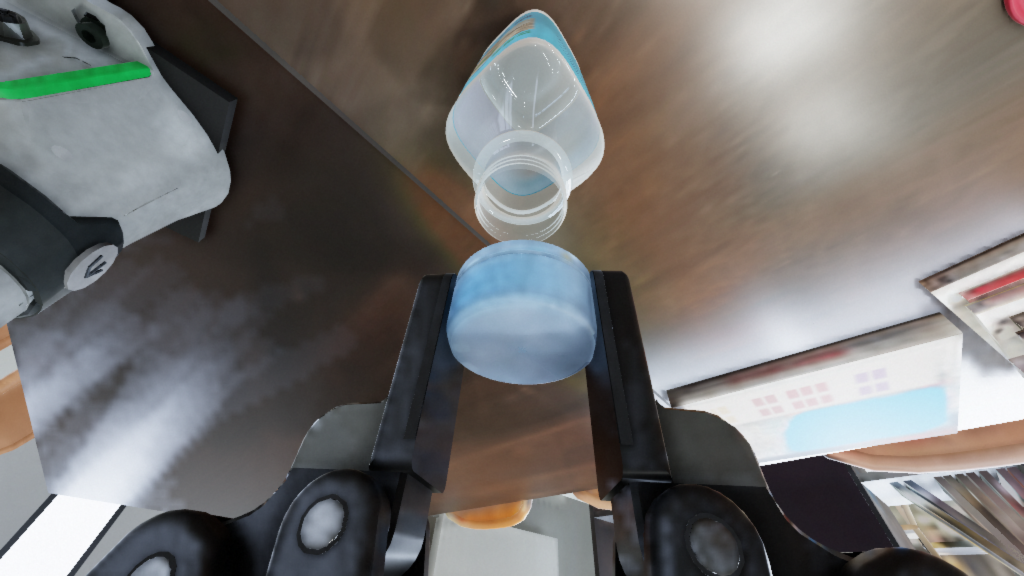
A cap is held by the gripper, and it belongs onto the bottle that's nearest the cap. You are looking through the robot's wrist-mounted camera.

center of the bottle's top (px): (520, 209)
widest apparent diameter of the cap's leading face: 137 px
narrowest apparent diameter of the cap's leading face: 93 px
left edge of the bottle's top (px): (473, 207)
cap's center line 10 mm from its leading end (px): (522, 327)
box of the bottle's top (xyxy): [474, 165, 567, 246]
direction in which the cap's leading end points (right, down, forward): [0.06, -0.72, 0.69]
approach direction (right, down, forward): [0.06, -0.71, 0.70]
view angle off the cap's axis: 47.1°
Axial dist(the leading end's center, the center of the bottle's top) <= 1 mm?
no
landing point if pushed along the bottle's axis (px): (527, 217)
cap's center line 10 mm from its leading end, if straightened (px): (522, 326)
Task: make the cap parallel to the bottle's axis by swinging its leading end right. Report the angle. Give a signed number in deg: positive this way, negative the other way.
-0.2
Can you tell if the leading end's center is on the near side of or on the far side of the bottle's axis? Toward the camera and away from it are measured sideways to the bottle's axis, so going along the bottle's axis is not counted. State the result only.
far side
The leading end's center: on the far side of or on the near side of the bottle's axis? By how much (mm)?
2.6 mm to the far side
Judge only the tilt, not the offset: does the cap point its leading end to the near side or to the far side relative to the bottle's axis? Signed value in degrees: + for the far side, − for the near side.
-1.0
